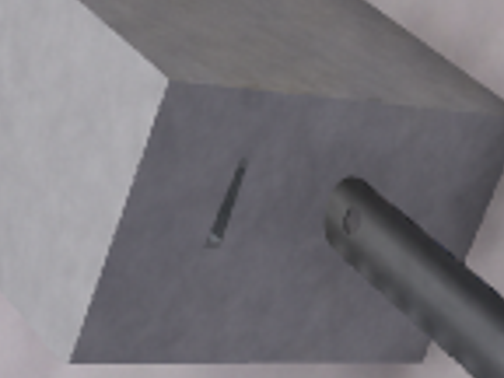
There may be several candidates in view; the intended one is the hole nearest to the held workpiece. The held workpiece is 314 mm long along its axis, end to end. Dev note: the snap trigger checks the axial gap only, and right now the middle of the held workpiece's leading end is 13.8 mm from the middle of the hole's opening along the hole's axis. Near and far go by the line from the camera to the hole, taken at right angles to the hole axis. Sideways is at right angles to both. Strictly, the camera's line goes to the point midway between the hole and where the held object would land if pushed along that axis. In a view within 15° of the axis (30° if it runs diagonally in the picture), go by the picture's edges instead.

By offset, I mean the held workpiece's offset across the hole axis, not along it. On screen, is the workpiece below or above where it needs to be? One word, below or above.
above

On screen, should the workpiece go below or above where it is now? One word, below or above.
below
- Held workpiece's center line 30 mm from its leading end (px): [446, 300]
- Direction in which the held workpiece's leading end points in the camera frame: [-0.46, -0.42, 0.79]
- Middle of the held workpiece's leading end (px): [330, 199]
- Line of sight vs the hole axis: 45 deg
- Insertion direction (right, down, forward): [-0.54, -0.48, 0.69]
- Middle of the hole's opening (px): [229, 204]

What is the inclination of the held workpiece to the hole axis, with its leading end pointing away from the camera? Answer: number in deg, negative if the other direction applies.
+8

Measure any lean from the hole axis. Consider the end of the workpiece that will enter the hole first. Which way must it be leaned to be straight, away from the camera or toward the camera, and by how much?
Toward the camera, 8°
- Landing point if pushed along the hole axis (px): [274, 151]
